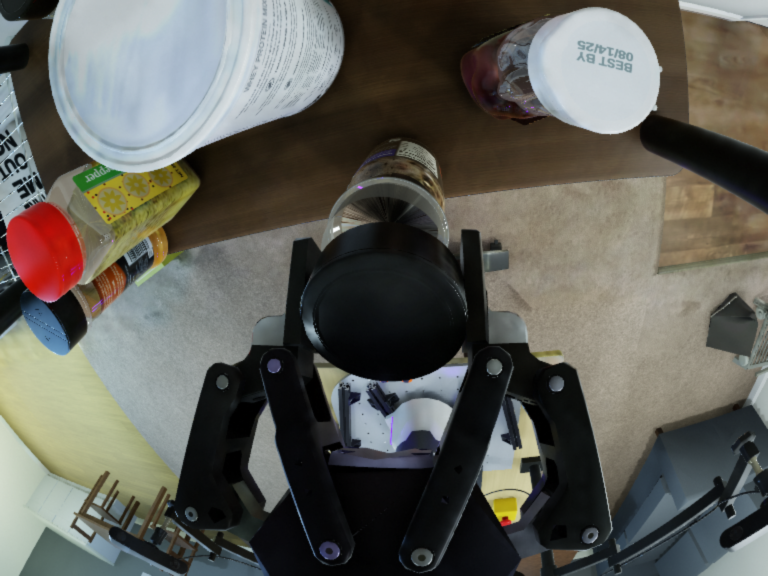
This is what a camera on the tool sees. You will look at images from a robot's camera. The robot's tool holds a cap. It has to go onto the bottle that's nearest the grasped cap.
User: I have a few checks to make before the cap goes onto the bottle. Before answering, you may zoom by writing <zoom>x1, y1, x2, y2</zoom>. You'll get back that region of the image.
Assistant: <zoom>240, 110, 570, 440</zoom>
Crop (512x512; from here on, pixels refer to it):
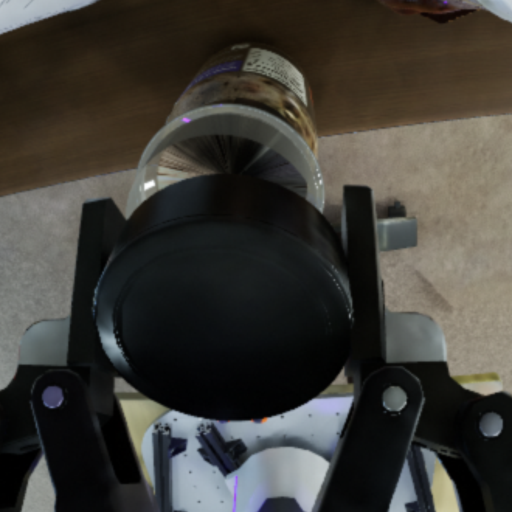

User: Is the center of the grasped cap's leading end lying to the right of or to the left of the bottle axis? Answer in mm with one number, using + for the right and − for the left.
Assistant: 4

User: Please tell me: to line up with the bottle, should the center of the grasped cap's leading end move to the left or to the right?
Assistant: Left

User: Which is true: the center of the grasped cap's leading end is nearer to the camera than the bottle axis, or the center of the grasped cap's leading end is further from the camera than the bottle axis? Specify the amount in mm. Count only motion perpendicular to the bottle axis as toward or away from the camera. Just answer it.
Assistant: 3 mm further

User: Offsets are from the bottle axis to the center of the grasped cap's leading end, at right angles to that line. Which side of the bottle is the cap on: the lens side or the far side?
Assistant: the far side

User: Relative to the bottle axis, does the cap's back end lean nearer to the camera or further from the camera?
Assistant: Further

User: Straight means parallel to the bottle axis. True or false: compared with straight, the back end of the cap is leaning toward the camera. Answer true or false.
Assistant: false
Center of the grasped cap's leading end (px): (229, 279)
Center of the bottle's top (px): (227, 199)
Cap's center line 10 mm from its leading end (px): (225, 308)
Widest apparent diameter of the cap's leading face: 234 px
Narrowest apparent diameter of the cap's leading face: 189 px
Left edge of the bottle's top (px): (133, 180)
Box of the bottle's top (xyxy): [134, 105, 325, 281]
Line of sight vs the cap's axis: 36.5°
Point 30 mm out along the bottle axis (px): (214, 254)
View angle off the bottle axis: 24.8°
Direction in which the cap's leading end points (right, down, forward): [0.10, -0.58, 0.81]
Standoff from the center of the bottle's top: 34 mm
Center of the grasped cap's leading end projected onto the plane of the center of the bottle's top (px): (241, 212)
